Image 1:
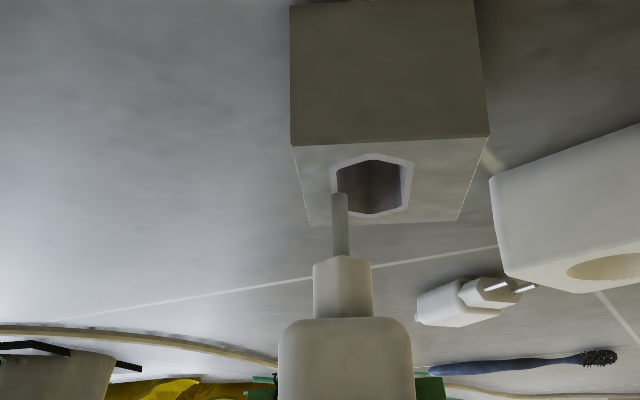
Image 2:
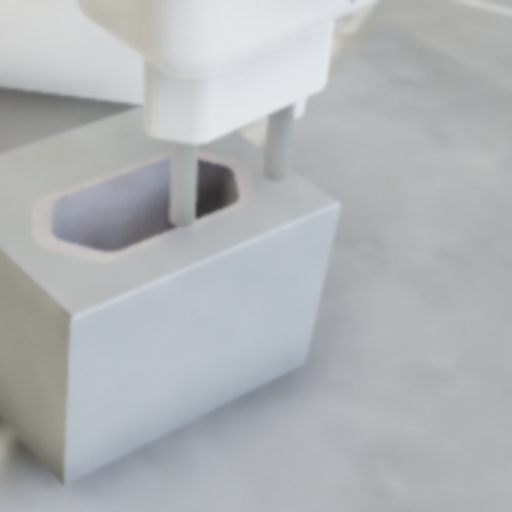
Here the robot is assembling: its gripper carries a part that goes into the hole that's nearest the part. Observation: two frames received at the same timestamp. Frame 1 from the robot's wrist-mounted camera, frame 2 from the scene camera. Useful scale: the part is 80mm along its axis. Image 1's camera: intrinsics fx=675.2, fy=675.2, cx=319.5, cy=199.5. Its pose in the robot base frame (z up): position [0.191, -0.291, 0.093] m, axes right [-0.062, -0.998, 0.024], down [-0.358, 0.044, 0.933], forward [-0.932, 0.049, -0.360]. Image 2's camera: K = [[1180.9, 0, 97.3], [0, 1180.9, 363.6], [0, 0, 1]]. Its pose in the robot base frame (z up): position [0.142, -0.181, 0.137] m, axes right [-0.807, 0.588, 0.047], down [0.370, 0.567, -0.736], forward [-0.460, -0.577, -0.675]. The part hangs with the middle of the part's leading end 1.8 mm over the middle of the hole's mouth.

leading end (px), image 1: (340, 212)
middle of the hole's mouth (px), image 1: (371, 189)
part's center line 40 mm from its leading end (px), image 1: (346, 375)
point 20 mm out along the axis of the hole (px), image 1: (375, 272)
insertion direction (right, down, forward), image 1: [-0.02, -0.93, 0.36]
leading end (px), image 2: (229, 196)
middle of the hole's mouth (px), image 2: (146, 201)
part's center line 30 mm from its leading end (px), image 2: (240, 16)
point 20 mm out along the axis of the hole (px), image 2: (156, 84)
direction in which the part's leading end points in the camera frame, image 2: [0.03, 0.70, 0.71]
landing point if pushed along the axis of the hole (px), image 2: (228, 205)
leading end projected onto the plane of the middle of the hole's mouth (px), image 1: (339, 205)

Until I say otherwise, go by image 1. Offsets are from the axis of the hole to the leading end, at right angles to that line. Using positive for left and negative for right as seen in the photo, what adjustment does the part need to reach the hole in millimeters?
-7.7 mm

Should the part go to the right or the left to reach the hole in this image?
The right

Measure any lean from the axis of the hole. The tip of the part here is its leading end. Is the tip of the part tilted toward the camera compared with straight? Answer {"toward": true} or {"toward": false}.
{"toward": false}

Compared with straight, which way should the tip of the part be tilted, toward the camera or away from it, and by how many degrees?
Toward the camera, 5.5°

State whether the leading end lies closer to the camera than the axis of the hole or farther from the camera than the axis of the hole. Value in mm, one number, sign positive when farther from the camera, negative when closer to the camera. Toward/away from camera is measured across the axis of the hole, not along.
+10.0

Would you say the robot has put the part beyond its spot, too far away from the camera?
Yes

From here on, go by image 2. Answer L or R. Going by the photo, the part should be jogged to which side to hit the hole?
L

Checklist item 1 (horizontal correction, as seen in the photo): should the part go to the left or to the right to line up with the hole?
Left
